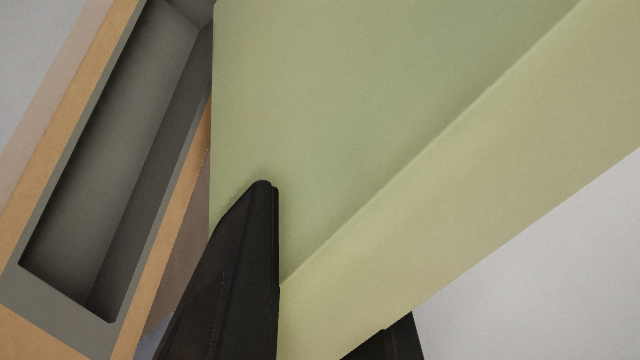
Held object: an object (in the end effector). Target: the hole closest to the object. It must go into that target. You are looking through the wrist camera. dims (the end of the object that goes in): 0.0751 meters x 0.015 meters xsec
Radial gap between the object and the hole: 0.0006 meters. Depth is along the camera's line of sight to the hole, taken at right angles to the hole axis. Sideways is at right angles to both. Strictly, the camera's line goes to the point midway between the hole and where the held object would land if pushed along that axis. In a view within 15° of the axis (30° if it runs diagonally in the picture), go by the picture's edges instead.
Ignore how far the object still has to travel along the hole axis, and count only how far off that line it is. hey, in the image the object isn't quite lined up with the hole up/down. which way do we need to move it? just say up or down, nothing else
up
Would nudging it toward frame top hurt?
No
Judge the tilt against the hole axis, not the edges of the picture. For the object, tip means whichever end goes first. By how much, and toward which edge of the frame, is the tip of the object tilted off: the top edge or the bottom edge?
13° toward the bottom edge
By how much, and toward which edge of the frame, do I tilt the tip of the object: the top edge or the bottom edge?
13° toward the top edge
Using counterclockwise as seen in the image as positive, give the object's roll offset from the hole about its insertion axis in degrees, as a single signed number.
10
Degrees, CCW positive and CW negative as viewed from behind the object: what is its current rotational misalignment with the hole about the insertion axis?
10°
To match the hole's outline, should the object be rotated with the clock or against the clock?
with
